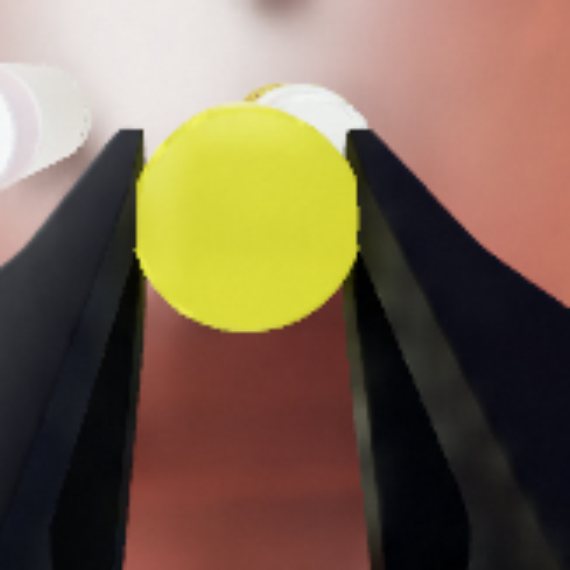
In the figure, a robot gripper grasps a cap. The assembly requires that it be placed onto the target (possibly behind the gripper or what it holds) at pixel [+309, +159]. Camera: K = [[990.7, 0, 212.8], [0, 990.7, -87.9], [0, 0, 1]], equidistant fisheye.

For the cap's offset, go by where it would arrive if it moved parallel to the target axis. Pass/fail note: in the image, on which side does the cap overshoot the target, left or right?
Left
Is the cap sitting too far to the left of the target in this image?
Yes
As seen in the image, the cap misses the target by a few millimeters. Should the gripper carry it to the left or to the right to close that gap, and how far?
To the right, 11.6 mm
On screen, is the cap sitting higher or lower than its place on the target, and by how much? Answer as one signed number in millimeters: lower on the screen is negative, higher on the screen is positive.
-2.0 mm
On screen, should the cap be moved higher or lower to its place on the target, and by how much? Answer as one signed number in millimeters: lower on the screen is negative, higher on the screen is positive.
+2.0 mm
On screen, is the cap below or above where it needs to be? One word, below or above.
below
